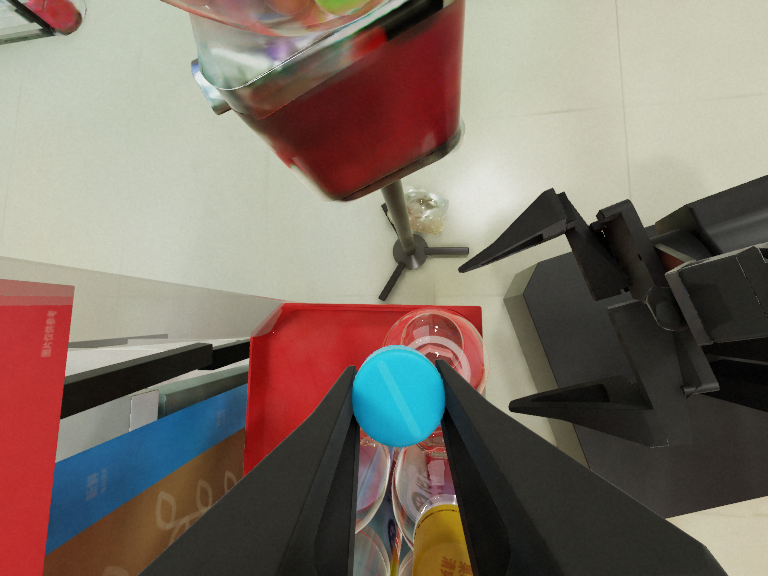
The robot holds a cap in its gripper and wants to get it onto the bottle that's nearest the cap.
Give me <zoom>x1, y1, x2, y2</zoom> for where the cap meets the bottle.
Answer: <zoom>320, 290, 540, 510</zoom>
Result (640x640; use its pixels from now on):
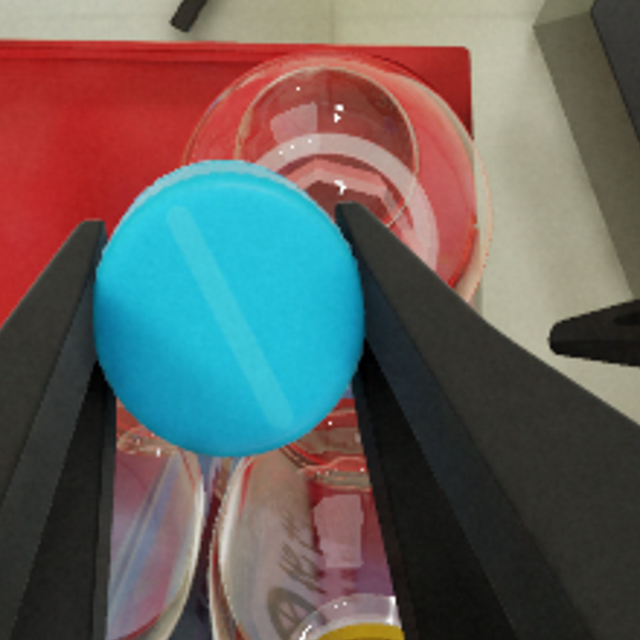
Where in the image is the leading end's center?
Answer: x=223, y=279
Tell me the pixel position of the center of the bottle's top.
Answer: x=331, y=263
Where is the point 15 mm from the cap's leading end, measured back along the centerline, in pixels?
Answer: x=227, y=304
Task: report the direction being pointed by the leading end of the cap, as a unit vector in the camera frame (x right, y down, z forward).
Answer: [0.02, 0.14, 0.99]
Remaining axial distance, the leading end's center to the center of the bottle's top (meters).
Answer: Hard to tell when looking along the axis: about 0.0000 to 0.0130 m. A side view would settle it.
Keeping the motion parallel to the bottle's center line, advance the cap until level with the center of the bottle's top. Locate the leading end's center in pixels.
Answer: x=229, y=269
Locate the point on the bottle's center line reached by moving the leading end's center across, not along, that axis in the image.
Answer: x=331, y=273
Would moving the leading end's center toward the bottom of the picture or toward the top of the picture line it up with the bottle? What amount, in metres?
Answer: 0.0012 m up
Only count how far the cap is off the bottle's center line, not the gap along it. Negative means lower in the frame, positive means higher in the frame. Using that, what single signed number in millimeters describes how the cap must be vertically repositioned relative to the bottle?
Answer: +1.2 mm
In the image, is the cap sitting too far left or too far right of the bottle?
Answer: Left
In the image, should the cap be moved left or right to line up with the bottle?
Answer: Right
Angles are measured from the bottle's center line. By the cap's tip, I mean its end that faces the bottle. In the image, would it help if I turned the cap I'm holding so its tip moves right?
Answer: Yes
